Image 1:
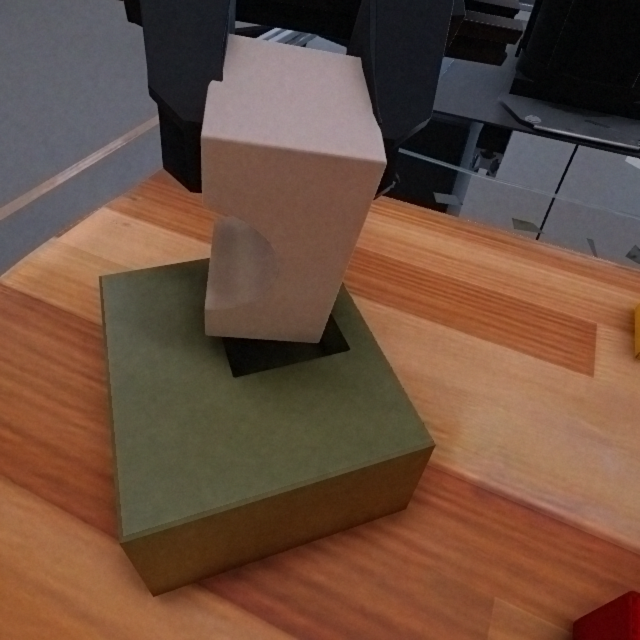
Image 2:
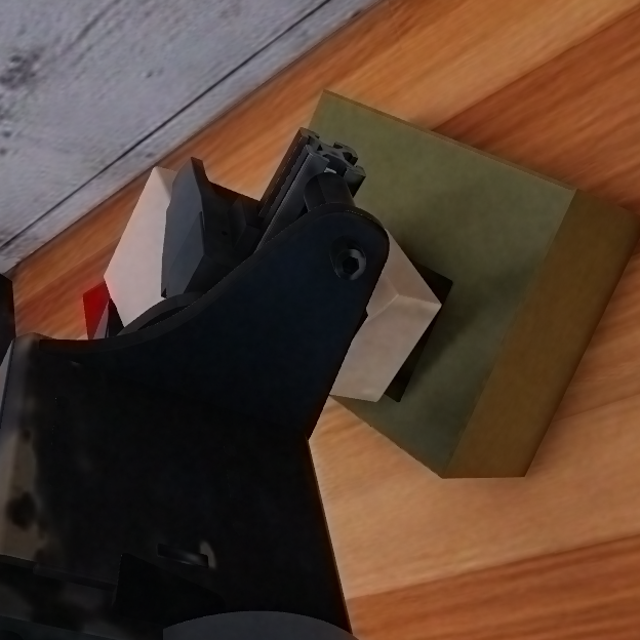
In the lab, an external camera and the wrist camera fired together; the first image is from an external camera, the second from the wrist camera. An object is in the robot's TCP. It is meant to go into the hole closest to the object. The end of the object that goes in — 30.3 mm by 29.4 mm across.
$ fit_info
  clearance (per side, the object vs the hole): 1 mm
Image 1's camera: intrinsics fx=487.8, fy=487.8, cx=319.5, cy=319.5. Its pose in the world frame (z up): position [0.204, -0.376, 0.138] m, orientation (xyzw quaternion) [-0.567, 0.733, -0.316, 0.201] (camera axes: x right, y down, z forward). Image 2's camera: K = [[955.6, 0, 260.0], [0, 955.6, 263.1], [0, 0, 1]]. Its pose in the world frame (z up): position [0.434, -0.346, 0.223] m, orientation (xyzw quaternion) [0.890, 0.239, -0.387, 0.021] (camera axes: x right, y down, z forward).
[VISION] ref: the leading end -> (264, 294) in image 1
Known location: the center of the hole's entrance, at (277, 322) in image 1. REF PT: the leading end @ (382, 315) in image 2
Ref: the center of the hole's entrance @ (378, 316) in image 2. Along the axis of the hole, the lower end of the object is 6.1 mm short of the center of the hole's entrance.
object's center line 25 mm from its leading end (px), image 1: (275, 235)
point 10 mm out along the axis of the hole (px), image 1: (277, 296)
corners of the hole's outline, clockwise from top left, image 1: (209, 296), (312, 276), (350, 350), (233, 378)
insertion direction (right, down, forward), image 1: [-0.06, 0.69, 0.72]
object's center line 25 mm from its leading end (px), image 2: (295, 297)
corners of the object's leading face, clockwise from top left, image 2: (388, 229), (444, 304), (377, 404), (330, 324)
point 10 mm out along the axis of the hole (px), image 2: (352, 311)
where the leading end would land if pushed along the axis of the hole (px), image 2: (398, 318)
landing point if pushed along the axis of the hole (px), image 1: (265, 310)
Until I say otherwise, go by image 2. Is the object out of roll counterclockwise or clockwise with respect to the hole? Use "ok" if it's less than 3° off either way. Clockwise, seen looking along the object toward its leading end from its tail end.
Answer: clockwise
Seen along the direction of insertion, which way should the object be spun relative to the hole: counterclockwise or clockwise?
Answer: It should be spun counterclockwise.
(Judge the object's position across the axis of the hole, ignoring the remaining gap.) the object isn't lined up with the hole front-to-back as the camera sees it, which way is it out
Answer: forward, toward the camera
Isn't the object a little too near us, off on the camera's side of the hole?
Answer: Yes
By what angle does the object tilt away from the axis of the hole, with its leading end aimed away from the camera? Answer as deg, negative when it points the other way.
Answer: -14
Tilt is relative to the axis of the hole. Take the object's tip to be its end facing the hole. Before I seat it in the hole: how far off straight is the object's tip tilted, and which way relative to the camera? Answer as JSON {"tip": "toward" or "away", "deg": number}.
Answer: {"tip": "toward", "deg": 14}
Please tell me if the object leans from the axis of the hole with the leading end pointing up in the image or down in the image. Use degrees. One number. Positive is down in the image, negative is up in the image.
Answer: 1
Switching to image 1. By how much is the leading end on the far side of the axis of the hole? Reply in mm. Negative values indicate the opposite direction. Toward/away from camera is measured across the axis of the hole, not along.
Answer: 4.9
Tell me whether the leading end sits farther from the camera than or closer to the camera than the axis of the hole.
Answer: farther
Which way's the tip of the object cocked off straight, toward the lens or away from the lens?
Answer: Away
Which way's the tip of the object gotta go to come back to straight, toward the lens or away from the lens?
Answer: Toward
